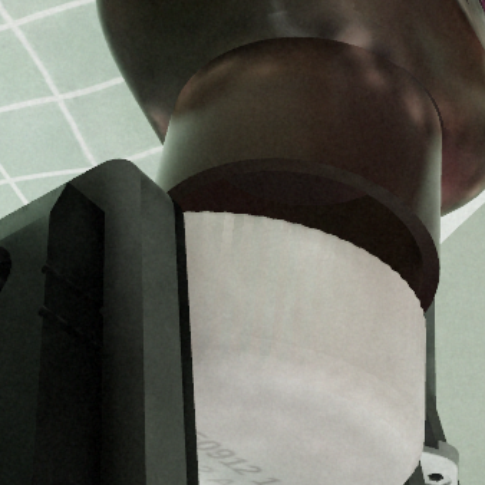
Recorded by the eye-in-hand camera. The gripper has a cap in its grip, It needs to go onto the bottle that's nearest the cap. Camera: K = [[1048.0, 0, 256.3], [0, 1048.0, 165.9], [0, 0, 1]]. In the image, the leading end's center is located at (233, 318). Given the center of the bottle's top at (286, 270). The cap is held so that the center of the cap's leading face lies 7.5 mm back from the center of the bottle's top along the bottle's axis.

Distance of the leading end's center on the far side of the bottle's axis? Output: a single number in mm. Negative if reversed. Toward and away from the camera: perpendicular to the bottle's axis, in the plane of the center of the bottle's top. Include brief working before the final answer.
Leading end at (233, 318), bottle at (286, 270)
Gap along the axis ≈ 7.5 mm
Pushed straight on, it lands at (241, 267)
Its miss has a component of 3.7 px to the far side
Scale that way ≈ 5.77 px/mm
Offset = 3.7 / 5.77 = 0.6 mm
Final answer: 0.6
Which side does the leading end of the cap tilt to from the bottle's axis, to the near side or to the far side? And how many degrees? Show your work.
Leading end at (233, 318)
10 mm back along its center line: (223, 403)
If it were straight, that would be at (220, 395)
The difference has a component of 9.0 px to the far side
At about 5.54 px/mm, that's 9.0 / 5.54 = 1.6 mm
Its tail end leans asin(1.6 / 10) = 9° that way, so its leading end points to the near side
Final answer: Near side, 9°
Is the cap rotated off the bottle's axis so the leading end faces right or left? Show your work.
Leading end at (233, 318)
10 mm back along its center line: (223, 403)
If it were straight, that would be at (220, 395)
The difference has a component of 3.6 px right
At about 9.69 px/mm, that's 3.6 / 9.69 = 0.4 mm
Its tail end leans asin(0.4 / 10) = 2° that way, so its leading end points left
Final answer: Left
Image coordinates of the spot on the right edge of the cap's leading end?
(422, 339)
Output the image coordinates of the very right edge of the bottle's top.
(438, 292)
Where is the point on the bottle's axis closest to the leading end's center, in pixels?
(280, 321)
